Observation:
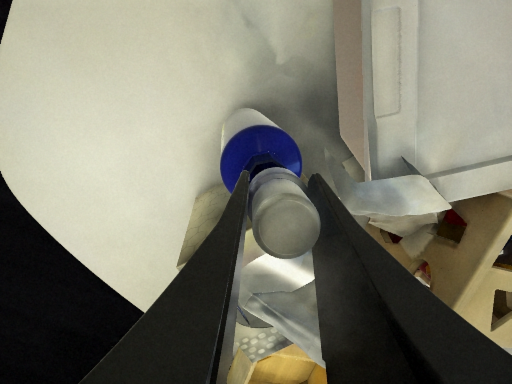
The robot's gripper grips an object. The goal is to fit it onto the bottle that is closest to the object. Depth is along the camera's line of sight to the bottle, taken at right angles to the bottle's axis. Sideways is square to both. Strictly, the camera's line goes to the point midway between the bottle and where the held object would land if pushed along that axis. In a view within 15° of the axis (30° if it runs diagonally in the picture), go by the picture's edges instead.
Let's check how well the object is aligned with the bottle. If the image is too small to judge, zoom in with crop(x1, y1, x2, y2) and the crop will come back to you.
crop(180, 140, 360, 320)
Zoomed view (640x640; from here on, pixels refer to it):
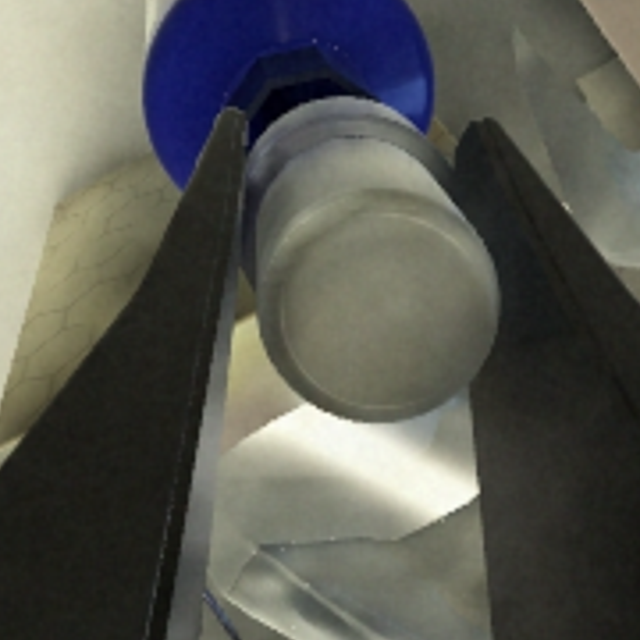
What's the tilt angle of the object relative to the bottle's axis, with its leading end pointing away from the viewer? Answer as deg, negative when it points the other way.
11
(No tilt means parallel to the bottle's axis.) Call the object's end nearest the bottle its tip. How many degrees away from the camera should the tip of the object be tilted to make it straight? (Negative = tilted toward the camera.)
-11°
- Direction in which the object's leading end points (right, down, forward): [-0.01, -0.20, 0.98]
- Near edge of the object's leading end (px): (298, 106)
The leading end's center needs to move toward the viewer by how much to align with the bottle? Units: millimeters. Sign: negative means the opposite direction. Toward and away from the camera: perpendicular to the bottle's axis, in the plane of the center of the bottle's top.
5
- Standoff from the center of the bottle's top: 10 mm
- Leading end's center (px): (341, 200)
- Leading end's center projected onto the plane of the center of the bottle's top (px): (329, 174)
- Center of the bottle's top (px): (311, 145)
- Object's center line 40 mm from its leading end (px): (375, 289)
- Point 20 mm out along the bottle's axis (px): (334, 195)
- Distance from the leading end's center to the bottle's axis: 5 mm
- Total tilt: 11°
